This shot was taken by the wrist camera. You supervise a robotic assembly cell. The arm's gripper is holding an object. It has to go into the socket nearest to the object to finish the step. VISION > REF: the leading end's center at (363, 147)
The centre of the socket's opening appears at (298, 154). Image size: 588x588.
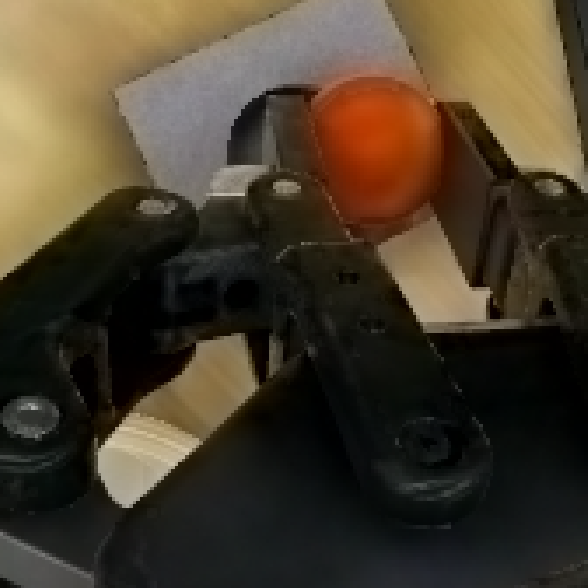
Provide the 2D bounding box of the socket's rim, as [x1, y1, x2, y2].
[227, 83, 368, 225]
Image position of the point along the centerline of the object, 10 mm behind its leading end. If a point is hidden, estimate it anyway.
(375, 151)
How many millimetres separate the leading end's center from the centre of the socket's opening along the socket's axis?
Hard to tell when looking along the axis: roughly 4 to 24 mm. A side view would help.
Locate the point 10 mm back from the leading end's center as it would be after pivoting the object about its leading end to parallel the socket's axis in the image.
(374, 145)
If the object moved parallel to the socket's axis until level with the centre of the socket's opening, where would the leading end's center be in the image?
(350, 148)
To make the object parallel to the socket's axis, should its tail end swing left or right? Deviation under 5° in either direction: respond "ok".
ok
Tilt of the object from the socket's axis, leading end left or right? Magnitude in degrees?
1° left
